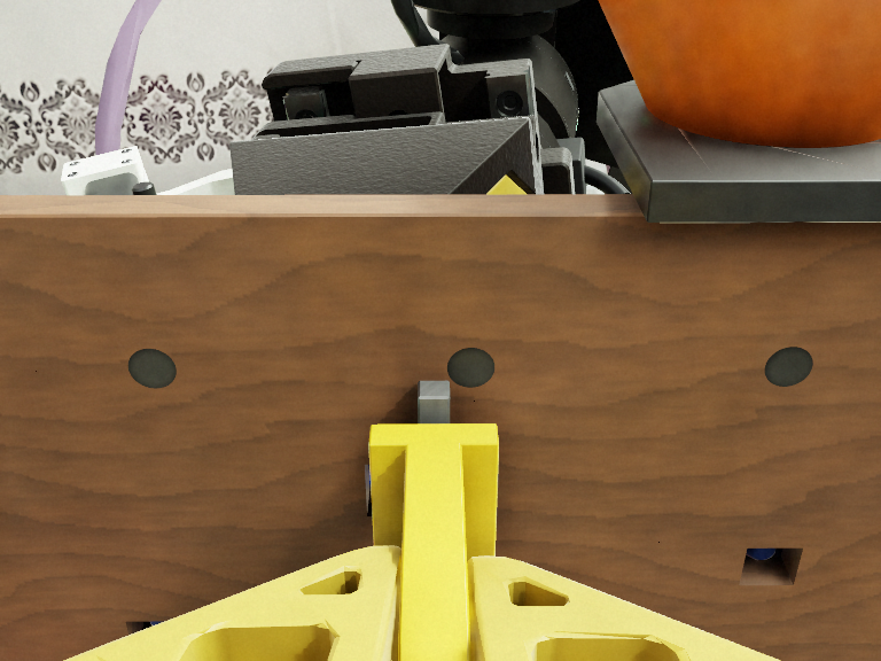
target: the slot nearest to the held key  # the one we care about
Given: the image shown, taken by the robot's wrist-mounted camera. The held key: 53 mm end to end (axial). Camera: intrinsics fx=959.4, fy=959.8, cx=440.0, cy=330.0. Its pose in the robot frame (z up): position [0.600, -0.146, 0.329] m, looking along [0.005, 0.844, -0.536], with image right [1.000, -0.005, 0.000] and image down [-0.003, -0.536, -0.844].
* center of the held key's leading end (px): (434, 430)
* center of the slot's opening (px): (431, 490)
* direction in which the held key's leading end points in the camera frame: [-0.01, -0.50, 0.86]
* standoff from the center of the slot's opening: 1 mm
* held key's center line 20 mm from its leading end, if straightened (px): (434, 538)
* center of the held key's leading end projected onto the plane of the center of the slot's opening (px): (434, 427)

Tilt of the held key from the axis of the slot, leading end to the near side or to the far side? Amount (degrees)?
1° to the far side

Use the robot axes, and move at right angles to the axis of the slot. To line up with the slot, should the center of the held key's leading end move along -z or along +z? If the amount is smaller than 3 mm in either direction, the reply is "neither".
-z

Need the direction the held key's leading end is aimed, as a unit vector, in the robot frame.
[0.00, 1.00, -0.04]

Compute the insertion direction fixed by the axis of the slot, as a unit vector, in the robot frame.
[0.00, 1.00, -0.02]

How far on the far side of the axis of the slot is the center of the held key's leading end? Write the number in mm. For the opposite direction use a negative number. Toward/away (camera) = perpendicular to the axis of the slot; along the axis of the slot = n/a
-11

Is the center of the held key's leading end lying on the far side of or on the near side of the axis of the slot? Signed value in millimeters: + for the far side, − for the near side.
-11
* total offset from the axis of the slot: 11 mm
